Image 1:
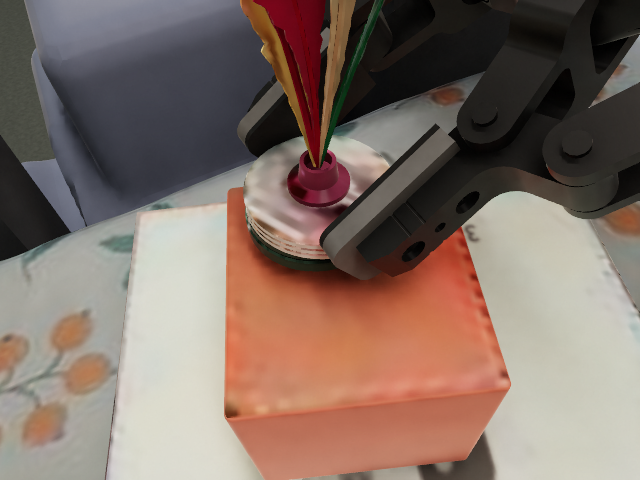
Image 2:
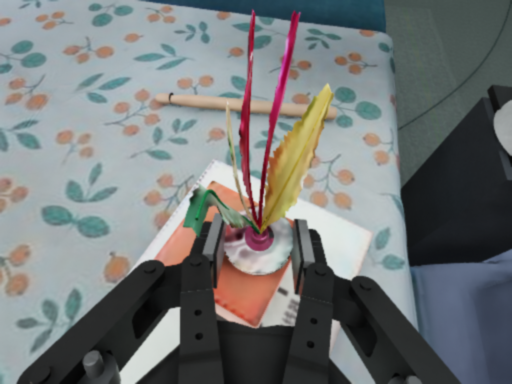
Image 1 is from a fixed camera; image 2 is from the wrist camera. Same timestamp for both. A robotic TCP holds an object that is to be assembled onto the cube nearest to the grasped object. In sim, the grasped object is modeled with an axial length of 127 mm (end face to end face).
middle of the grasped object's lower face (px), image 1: [316, 215]
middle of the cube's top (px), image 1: [349, 271]
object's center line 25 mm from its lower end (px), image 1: [313, 148]
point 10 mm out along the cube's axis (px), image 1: [348, 250]
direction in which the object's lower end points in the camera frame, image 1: [0.03, 0.61, 0.79]
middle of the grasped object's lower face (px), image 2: [259, 243]
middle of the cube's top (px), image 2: [231, 244]
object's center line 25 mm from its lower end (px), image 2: [261, 228]
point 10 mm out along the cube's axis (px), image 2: [230, 238]
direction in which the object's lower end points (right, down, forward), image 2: [-0.02, 0.46, 0.89]
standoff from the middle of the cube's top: 6.3 mm
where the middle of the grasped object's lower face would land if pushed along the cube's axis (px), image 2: [259, 246]
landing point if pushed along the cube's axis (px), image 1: [318, 228]

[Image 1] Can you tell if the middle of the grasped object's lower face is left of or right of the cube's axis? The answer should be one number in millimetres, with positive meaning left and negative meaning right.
+7.8

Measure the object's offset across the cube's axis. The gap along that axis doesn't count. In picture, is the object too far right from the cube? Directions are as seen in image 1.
No

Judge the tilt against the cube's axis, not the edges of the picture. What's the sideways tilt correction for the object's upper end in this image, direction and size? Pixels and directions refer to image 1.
Left, 2°

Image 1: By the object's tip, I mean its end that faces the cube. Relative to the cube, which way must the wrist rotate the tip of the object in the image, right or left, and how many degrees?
Right, 2 degrees

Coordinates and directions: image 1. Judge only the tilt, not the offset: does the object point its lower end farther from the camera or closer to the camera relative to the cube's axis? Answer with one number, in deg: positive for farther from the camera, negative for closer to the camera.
-1

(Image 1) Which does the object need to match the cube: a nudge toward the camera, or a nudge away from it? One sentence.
It needs a nudge toward the camera.

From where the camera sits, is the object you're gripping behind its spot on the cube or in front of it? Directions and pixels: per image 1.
Behind

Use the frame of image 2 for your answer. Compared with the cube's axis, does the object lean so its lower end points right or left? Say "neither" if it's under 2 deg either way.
neither
